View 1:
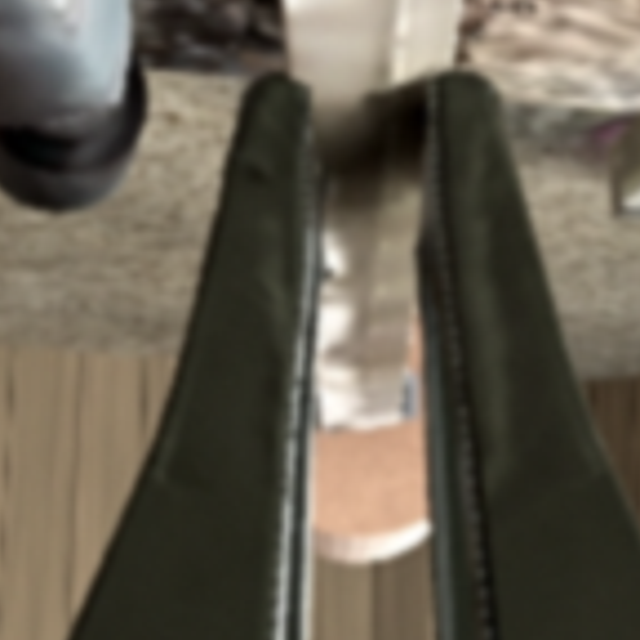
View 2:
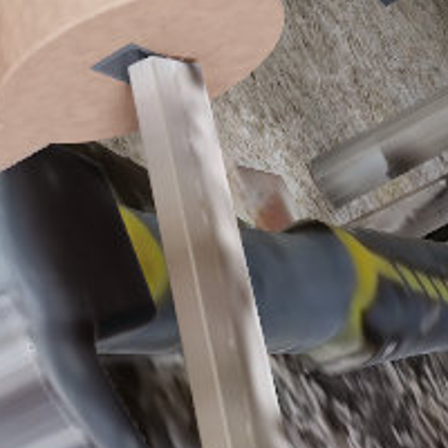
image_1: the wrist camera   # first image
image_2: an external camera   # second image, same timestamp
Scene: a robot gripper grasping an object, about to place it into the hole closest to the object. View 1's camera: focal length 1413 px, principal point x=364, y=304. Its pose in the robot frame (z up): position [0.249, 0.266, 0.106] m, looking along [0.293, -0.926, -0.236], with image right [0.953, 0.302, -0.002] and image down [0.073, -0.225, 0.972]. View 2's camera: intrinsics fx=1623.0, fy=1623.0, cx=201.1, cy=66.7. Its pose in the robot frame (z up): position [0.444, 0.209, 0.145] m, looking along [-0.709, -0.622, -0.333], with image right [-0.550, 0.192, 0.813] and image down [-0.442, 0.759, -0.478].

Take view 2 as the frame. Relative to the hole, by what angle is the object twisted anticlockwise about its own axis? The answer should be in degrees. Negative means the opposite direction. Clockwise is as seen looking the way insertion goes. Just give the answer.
7
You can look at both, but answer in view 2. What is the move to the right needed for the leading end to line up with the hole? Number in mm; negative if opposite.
-2.7
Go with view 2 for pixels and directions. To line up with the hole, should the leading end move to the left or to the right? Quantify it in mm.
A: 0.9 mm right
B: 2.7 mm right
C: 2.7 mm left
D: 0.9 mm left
C
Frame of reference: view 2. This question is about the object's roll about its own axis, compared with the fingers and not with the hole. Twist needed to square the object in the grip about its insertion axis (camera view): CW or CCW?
CW
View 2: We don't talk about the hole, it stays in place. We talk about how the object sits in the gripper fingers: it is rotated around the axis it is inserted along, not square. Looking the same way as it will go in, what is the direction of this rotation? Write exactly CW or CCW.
CCW
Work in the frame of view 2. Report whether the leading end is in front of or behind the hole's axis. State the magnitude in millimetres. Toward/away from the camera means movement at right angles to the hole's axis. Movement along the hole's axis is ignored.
0.8 mm in front
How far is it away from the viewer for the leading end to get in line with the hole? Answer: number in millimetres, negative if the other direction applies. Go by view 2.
0.8
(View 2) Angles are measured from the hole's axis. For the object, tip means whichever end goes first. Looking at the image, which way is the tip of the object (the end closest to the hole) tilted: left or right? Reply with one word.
right
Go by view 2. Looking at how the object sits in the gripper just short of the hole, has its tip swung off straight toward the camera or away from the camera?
Its tip has swung 5° toward the camera.
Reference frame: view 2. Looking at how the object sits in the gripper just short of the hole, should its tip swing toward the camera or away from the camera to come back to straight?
Its tip should swing 5° away from the camera.
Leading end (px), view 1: x=359, y=416
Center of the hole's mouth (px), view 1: x=361, y=396
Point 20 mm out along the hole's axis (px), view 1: x=365, y=367
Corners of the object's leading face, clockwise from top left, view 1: x=318, y=407, x=395, y=397, x=400, y=425, x=321, y=435
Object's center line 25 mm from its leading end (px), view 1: x=360, y=348
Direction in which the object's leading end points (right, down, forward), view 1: [-0.01, 0.40, 0.92]
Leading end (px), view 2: x=164, y=62
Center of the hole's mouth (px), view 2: x=142, y=69
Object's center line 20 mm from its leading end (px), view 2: x=197, y=217
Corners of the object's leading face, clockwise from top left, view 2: x=124, y=61, x=150, y=49, x=202, y=63, x=177, y=74
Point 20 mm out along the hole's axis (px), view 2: x=197, y=213
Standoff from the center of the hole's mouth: 0.5 mm
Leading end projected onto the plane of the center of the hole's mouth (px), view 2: x=162, y=58
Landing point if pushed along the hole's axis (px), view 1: x=358, y=416
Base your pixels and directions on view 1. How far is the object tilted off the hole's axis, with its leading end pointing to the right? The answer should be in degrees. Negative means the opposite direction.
1
